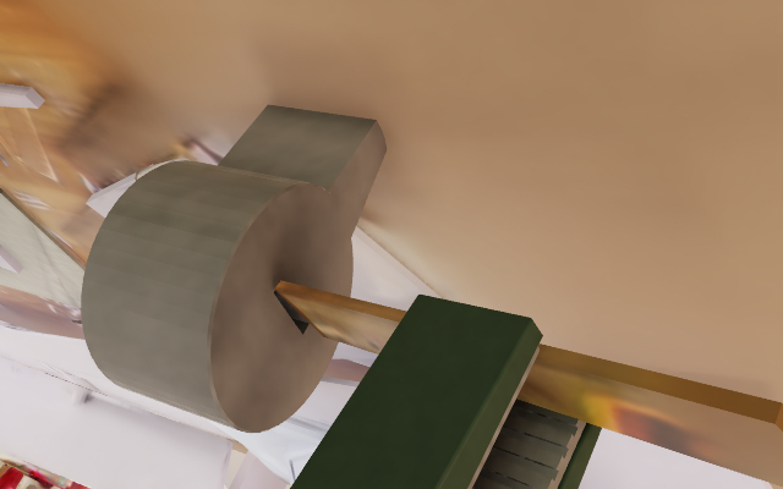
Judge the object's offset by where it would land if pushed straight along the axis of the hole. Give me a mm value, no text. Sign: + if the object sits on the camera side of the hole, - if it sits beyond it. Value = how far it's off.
3.8
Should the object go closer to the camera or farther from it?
Farther
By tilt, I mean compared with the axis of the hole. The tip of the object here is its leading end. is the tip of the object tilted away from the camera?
yes
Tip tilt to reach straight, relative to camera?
19° toward the camera.
